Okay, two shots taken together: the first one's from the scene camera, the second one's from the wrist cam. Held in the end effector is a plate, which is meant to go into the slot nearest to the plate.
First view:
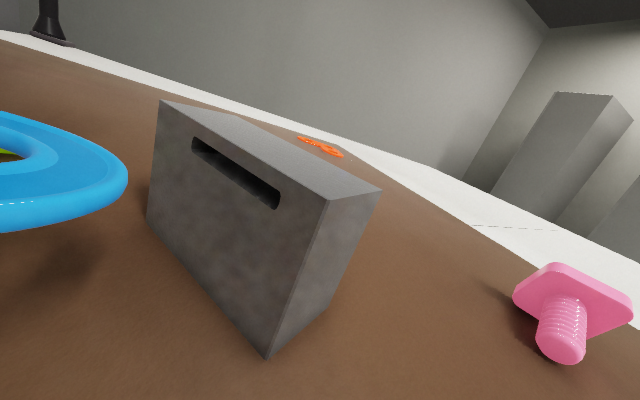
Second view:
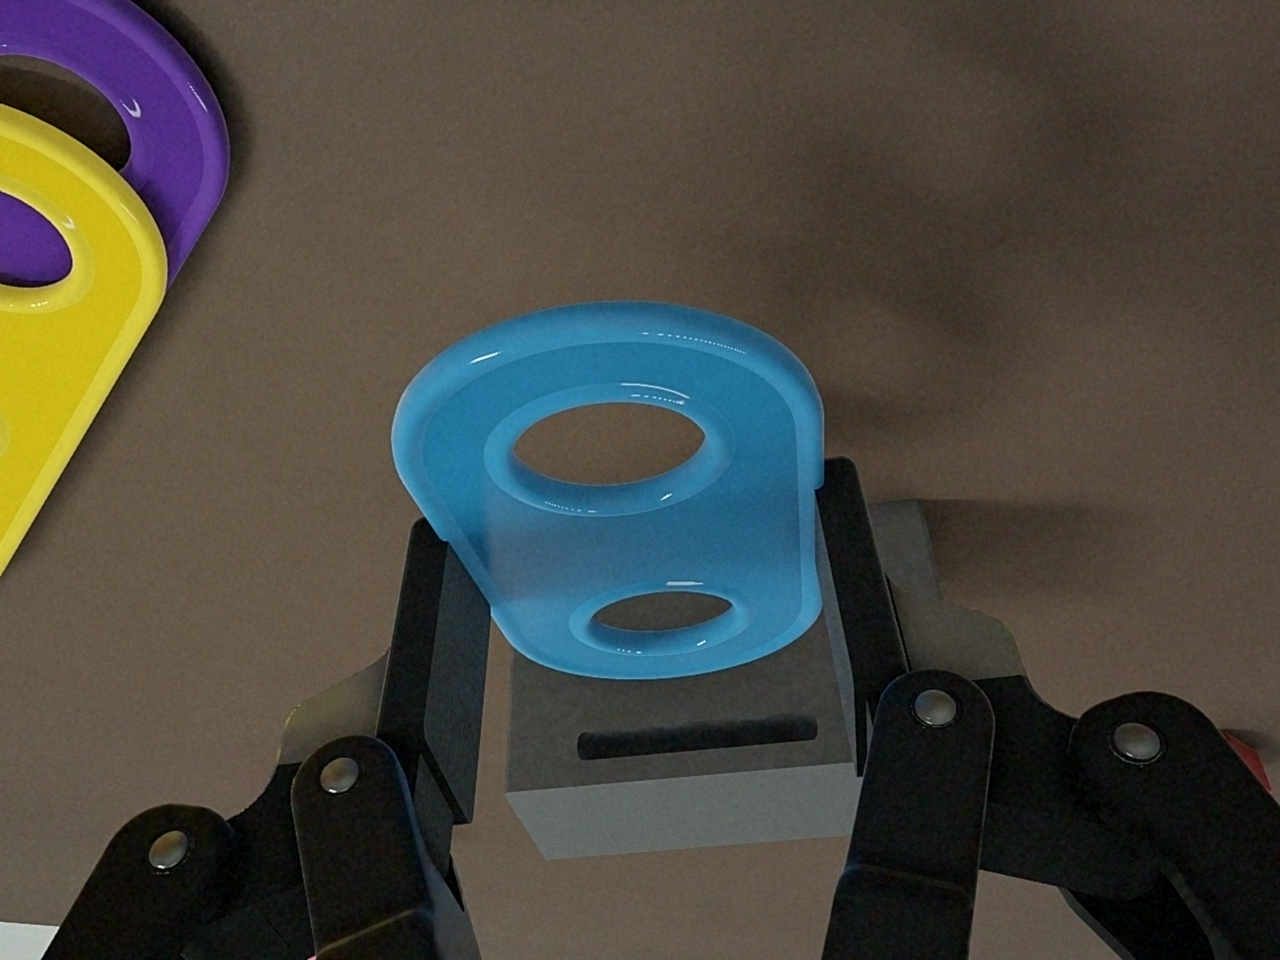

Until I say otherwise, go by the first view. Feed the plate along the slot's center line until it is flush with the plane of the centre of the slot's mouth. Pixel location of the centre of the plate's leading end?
[229, 167]
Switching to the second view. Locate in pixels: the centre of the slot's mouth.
[696, 736]
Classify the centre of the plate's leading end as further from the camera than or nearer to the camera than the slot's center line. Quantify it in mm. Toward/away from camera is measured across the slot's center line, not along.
Nearer, 0.3 mm
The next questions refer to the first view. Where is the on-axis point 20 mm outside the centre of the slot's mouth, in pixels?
[166, 168]
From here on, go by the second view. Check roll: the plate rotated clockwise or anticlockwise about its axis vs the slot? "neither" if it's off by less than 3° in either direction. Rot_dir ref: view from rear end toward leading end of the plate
neither
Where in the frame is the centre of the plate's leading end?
[680, 667]
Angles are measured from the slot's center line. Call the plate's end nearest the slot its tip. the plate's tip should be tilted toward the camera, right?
yes
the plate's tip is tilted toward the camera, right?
no
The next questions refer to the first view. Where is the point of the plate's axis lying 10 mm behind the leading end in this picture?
[60, 159]
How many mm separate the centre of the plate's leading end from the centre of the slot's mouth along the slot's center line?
30.0 mm
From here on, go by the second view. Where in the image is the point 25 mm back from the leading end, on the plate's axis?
[663, 614]
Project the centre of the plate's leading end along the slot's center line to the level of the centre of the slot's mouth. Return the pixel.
[698, 737]
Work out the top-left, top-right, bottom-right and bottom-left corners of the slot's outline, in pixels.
[576, 732], [815, 710], [819, 739], [576, 761]
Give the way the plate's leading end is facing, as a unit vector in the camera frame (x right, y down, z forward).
[0.15, 0.49, 0.86]
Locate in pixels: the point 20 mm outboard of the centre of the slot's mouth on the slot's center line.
[684, 691]
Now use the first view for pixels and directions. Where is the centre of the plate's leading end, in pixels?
[120, 166]
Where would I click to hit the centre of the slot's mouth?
[229, 168]
